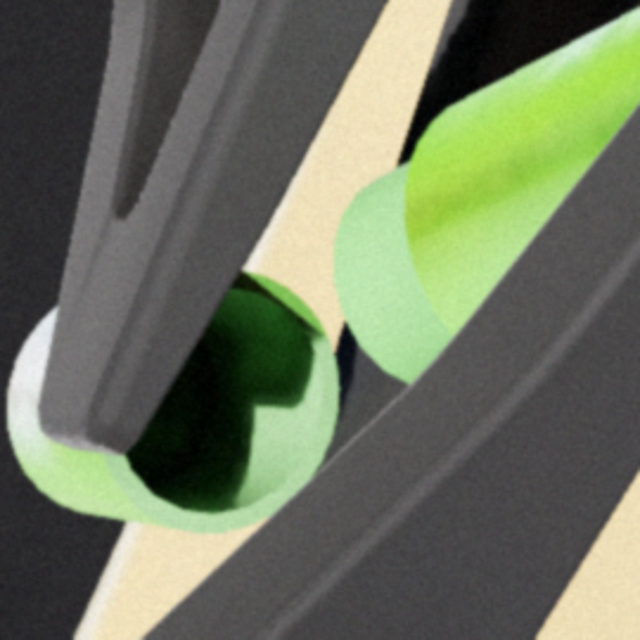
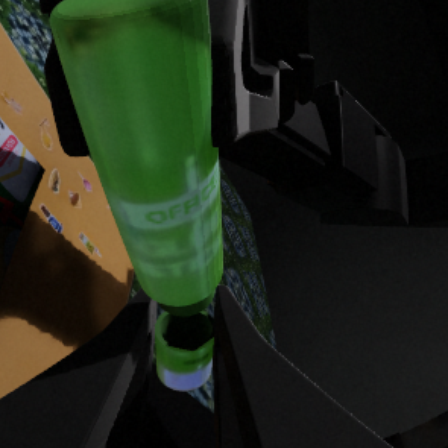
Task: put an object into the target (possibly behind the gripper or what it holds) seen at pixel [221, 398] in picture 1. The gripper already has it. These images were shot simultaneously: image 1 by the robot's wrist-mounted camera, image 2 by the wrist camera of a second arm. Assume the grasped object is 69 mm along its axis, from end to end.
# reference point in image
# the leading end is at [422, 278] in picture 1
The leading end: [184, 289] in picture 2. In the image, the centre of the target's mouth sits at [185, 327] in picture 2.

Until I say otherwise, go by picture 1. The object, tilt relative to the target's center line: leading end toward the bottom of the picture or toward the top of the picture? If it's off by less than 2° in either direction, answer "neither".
down

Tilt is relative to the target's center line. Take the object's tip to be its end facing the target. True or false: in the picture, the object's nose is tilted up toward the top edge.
False

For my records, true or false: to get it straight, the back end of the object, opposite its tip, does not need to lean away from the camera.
True

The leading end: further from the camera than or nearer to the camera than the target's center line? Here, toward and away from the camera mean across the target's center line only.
further
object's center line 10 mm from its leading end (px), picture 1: [517, 234]
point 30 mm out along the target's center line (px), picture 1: [390, 403]
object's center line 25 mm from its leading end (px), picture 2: [171, 227]
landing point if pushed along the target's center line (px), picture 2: [182, 350]
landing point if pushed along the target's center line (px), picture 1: [277, 290]
